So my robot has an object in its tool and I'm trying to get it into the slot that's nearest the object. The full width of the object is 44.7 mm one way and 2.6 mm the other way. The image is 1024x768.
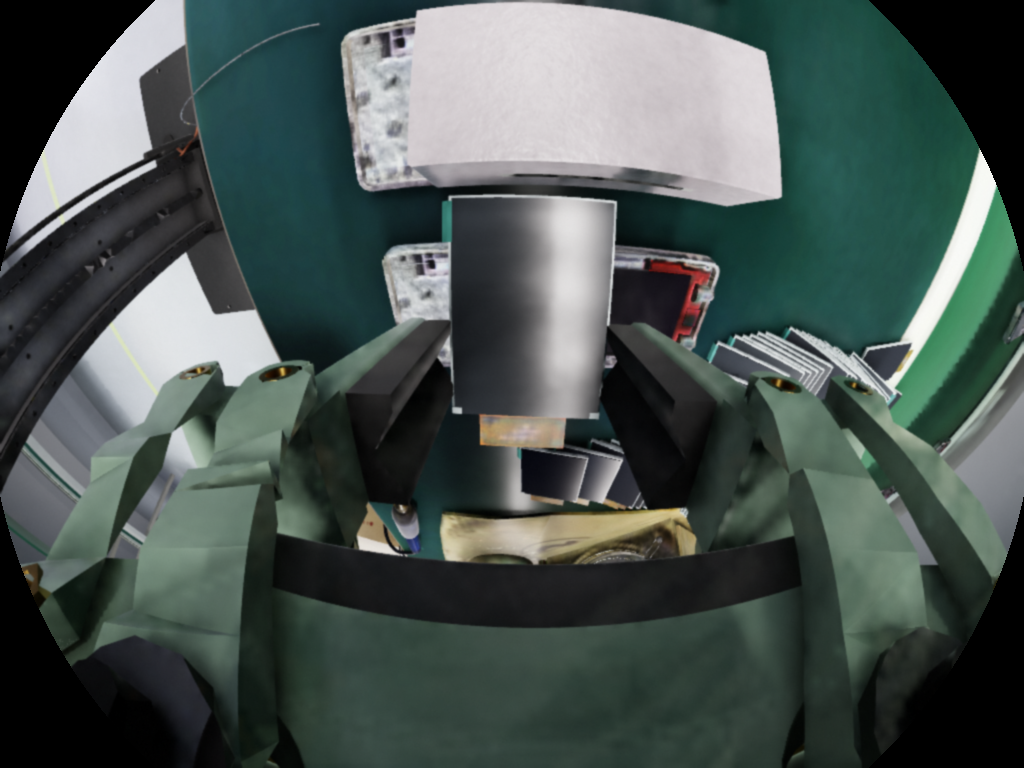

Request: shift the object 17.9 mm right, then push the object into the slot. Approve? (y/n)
No. Roll the object 2.0 degrees clockwise, as seen from its rear end. Then make that move, and guide it straight in.
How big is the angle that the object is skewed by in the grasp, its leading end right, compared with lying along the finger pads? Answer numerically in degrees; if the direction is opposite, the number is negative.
-0.2
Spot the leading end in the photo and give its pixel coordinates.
(528, 194)
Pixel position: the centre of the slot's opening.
(600, 178)
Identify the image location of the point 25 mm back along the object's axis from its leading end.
(527, 290)
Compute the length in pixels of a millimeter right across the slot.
4.0
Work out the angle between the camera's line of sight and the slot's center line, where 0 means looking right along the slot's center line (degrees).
77.3
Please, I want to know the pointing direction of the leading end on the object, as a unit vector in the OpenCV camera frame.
[0.01, -0.93, -0.36]
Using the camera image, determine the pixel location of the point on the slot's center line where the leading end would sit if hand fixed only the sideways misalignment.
(600, 196)
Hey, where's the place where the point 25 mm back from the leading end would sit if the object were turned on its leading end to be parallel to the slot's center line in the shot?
(528, 290)
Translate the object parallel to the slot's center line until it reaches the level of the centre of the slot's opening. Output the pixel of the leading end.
(528, 177)
